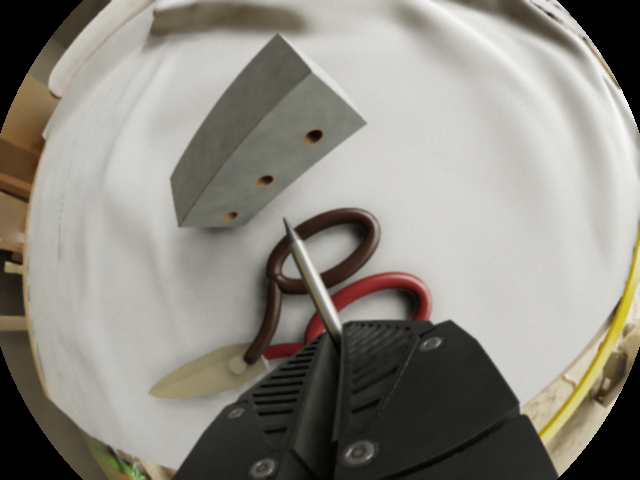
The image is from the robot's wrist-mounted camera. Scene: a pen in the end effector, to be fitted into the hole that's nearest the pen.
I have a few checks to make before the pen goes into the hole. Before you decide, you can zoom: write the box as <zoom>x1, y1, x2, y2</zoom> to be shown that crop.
<zoom>210, 150, 360, 300</zoom>
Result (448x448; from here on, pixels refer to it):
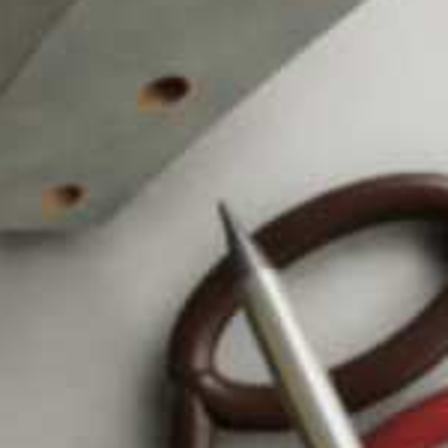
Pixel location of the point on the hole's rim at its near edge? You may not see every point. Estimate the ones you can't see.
[157, 79]
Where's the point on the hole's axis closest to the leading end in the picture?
[209, 204]
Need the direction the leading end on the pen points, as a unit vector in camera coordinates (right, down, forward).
[-0.42, -0.87, 0.26]
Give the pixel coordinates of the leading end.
[220, 199]
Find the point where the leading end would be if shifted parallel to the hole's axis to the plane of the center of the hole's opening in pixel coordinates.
[174, 88]
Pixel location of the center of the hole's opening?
[163, 93]
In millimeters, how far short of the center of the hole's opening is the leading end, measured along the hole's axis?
21.4 mm
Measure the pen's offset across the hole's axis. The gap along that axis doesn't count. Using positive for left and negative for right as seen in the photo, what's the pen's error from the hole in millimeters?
-1.9 mm
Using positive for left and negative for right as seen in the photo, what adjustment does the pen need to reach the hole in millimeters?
+1.9 mm
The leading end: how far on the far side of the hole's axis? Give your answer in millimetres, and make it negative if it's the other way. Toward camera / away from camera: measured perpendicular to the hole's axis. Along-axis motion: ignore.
0.1
